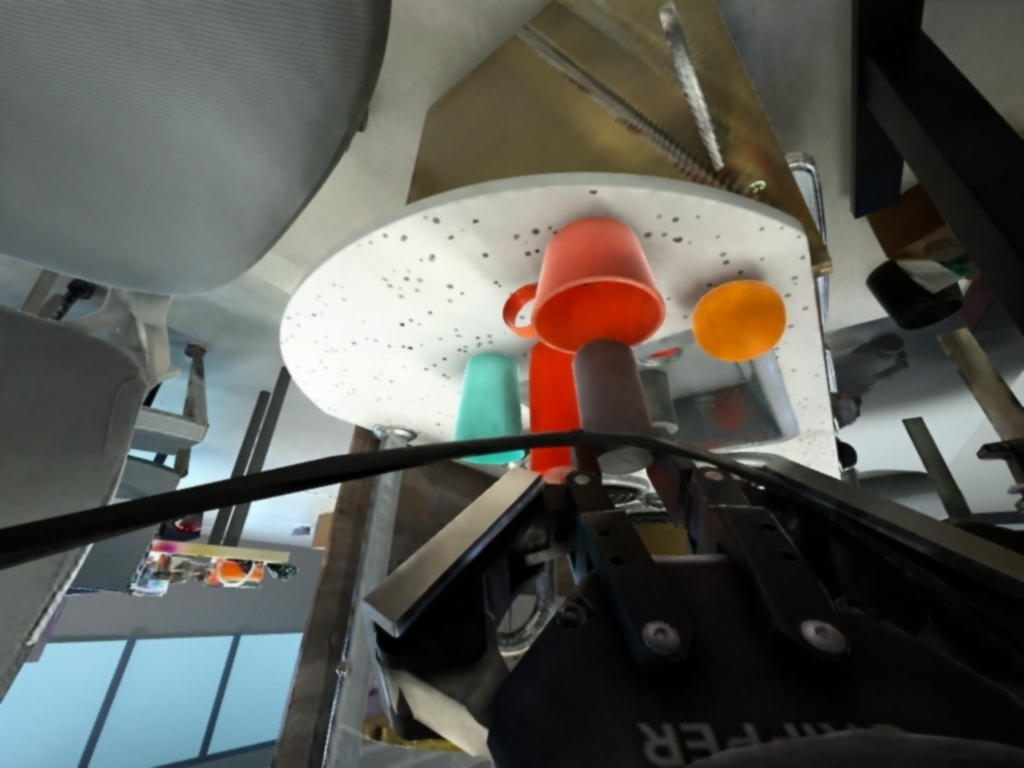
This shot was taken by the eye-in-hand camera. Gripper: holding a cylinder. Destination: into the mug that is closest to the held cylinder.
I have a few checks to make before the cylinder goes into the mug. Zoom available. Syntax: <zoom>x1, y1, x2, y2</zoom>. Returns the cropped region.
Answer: <zoom>410, 190, 770, 550</zoom>
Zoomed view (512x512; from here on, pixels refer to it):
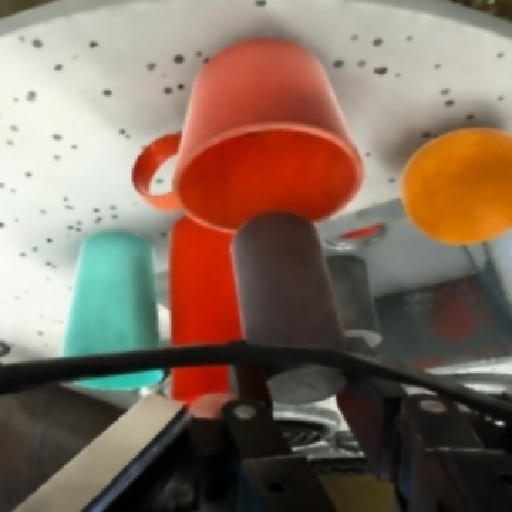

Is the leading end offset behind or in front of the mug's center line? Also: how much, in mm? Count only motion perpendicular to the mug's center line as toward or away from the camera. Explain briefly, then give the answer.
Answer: Leading end at (272, 234), mug at (265, 187)
Gap along the axis ≈ 9.6 mm
Pushed straight in, it lands at (270, 209)
Its miss has a component of 22.2 px away from the viewer
Scale that way ≈ 1.79 px/mm
Offset = 22.2 / 1.79 = 12.4 mm
=> 12.4 mm behind

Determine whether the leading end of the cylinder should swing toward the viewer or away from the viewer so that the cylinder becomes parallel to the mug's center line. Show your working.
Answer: If it were straight, the cylinder would be seen about 59° from end-on
It's seen about 50° from end-on
Its back end leans 59 - 50 = 9° toward the viewer, so its leading end points away from the viewer
=> Toward

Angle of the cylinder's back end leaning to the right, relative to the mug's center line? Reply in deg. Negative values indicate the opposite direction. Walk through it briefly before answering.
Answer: Leading end at (272, 234)
50 mm back along its center line: (300, 373)
If it were straight, that would be at (284, 385)
The difference has a component of 16.1 px to the right
At about 3.72 px/mm, that's 16.1 / 3.72 = 4.3 mm
Its back end leans asin(4.3 / 50) = 5° that way, so its leading end points to the left
=> +5
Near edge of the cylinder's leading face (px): (269, 208)
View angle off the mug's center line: 54°
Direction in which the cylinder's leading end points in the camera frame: [-0.02, -0.79, 0.61]
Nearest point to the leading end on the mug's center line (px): (267, 213)
